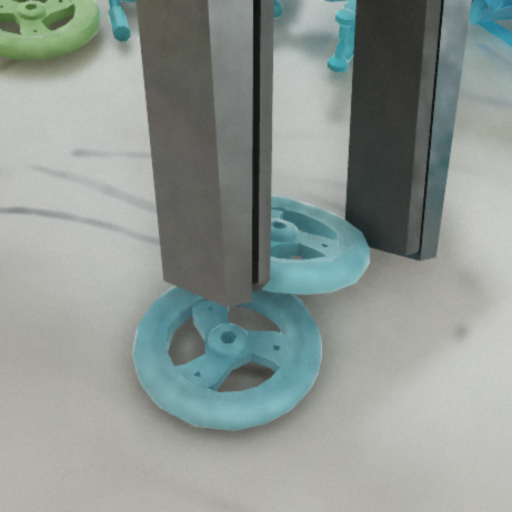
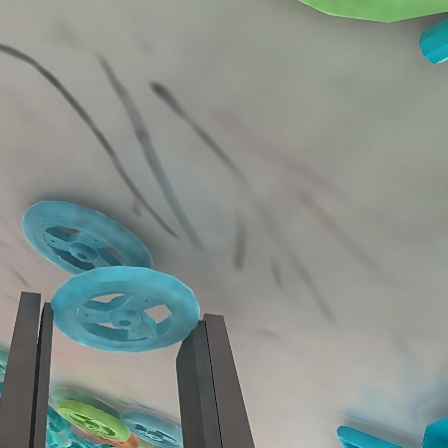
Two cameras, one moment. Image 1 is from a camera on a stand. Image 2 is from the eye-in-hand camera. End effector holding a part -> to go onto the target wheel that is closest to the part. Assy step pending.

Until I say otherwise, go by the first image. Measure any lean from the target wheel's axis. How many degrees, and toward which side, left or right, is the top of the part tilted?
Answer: 8 degrees, right
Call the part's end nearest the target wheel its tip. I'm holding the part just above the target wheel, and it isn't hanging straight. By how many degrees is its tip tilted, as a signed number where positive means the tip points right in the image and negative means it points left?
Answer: -8°
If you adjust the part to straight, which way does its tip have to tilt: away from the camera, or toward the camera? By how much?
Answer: Away from the camera, 21 degrees
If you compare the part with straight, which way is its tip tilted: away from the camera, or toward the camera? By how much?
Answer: Toward the camera, 21 degrees
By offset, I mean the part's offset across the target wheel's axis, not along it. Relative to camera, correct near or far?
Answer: Near
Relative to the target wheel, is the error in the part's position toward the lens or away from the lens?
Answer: Away from the lens
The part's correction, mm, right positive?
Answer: -7.3 mm
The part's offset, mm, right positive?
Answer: 7.3 mm
